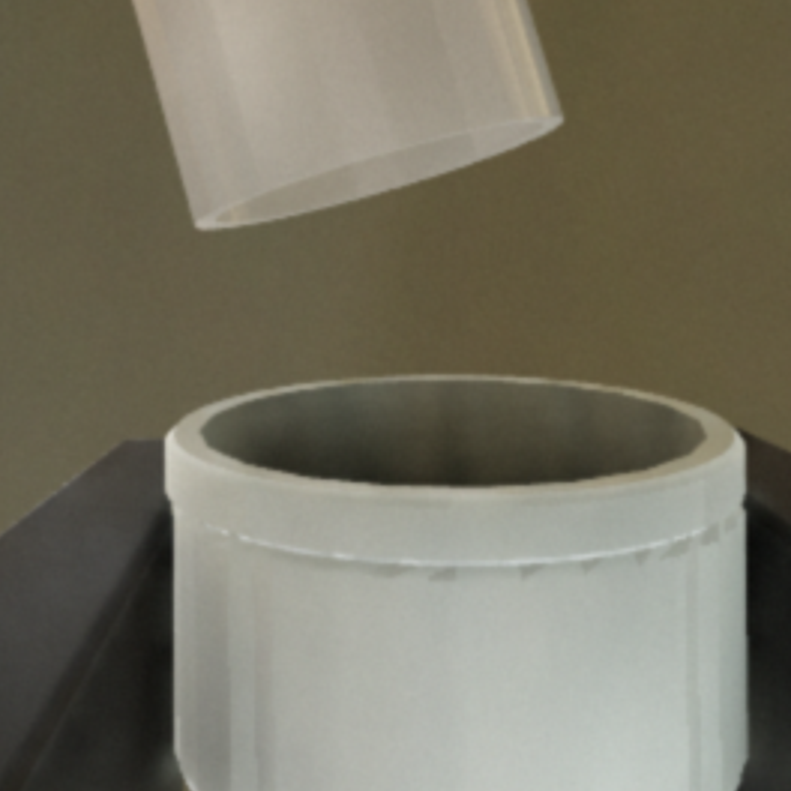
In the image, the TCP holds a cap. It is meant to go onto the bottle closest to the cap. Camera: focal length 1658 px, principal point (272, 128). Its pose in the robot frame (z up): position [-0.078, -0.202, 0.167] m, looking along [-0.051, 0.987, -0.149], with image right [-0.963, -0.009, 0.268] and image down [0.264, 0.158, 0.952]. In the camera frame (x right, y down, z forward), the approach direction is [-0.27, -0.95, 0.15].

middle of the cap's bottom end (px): (449, 425)
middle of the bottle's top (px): (379, 175)
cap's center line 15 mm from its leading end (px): (453, 685)
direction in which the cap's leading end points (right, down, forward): [-0.02, -1.00, -0.03]
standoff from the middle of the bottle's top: 16.0 mm
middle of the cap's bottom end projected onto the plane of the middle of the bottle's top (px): (371, 157)
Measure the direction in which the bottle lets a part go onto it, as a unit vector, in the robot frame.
[0.00, 0.00, -1.00]
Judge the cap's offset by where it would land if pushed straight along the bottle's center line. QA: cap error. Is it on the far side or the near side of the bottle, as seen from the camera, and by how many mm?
Near side, 11.1 mm
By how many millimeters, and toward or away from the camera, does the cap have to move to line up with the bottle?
11.1 mm away from the camera.
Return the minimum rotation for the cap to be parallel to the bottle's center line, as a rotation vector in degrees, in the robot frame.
[11, -14, 0]
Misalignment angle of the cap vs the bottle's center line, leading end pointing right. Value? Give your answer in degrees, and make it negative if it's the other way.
+15.2
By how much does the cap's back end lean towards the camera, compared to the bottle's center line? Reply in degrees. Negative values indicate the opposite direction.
-9.7
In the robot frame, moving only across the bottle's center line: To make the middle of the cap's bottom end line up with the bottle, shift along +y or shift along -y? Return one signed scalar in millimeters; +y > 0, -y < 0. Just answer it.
+11.0
